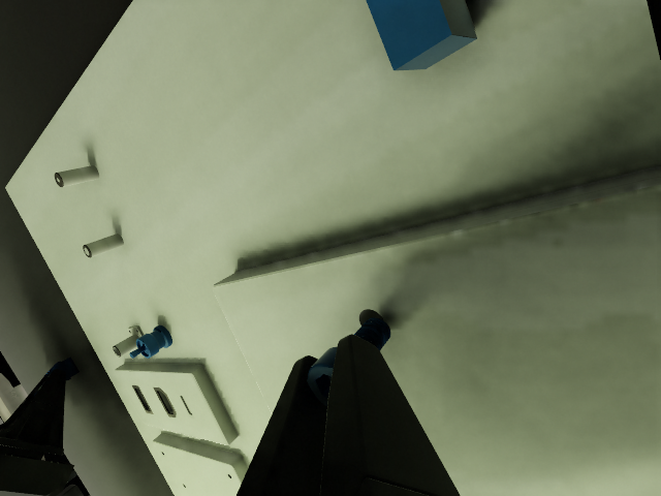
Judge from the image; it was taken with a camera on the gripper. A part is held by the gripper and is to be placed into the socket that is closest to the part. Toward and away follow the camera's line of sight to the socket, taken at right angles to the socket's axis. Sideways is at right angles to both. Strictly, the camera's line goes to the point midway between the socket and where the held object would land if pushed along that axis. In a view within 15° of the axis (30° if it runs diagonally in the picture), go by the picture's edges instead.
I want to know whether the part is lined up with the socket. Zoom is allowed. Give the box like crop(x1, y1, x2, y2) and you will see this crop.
crop(330, 260, 440, 370)
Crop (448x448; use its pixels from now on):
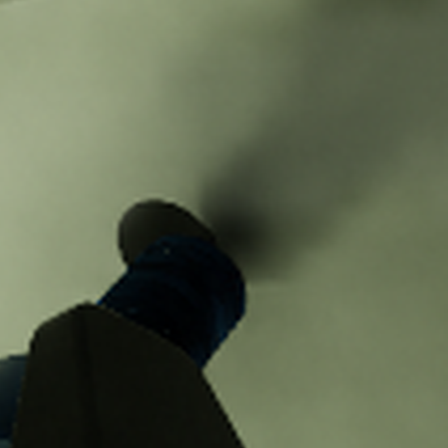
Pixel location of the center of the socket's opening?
(169, 254)
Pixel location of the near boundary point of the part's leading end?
(225, 248)
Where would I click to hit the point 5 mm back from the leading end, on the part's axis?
(165, 317)
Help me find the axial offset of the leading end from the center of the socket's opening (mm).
3.5
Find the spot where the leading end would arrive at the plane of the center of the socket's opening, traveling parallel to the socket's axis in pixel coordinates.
(216, 257)
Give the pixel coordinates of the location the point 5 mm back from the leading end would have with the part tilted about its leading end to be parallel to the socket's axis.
(161, 319)
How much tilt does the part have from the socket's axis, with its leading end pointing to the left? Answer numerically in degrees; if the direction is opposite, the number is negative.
1
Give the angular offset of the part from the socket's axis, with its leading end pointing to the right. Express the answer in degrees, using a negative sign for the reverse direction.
-1
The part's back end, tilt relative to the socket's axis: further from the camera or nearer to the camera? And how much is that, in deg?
5 degrees nearer
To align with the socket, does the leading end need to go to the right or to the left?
Left
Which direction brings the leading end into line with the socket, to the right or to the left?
Left
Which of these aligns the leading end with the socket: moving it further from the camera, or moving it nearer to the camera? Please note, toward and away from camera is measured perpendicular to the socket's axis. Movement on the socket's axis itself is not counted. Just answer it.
Further
